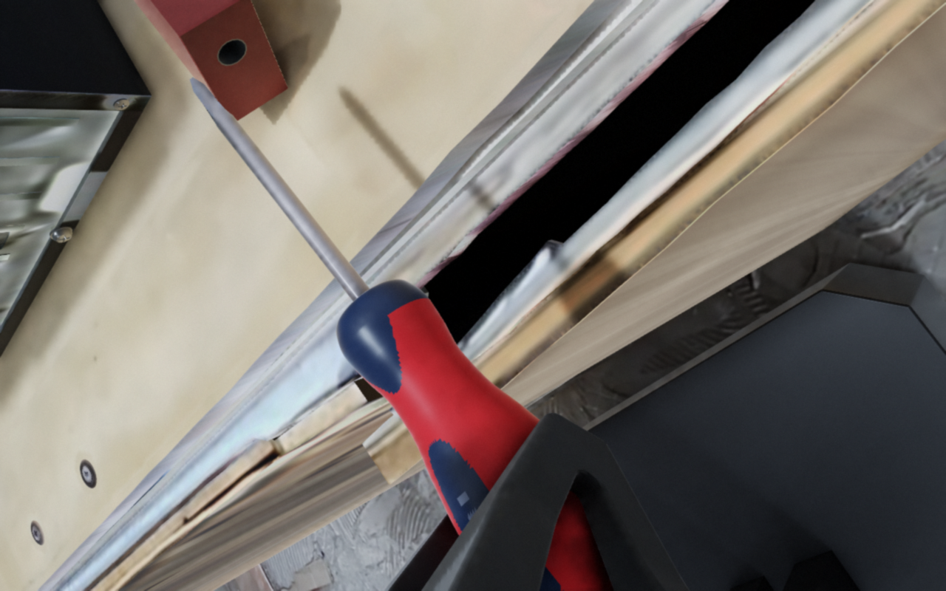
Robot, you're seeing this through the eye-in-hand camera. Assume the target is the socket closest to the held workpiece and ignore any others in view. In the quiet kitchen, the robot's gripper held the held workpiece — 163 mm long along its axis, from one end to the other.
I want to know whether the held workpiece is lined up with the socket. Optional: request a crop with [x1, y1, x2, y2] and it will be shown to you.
[90, 0, 320, 230]
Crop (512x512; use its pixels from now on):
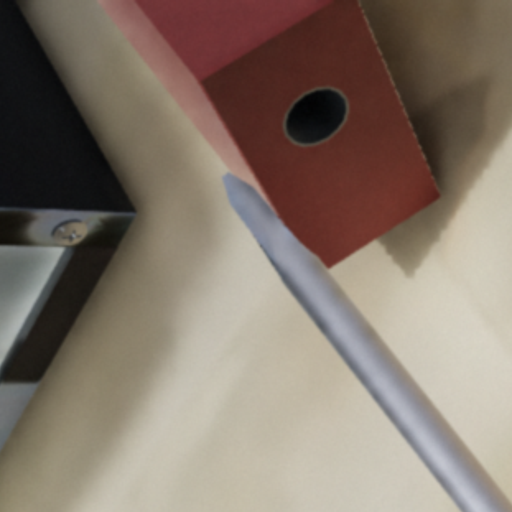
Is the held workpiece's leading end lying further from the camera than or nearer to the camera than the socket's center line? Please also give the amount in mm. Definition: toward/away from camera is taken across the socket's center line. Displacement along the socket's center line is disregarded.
12.3 mm nearer
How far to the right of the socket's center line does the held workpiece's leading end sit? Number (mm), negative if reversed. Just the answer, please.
-12.1
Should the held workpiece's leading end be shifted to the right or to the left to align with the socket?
right
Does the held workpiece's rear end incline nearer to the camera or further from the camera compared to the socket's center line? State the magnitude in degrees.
1° further
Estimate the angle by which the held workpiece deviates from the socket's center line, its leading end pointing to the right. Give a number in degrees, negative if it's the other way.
0
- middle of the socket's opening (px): [316, 116]
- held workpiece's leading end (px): [226, 175]
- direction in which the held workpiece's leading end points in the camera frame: [-0.62, -0.74, 0.25]
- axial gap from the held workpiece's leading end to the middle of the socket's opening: 9.6 mm
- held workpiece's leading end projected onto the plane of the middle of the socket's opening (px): [181, 118]
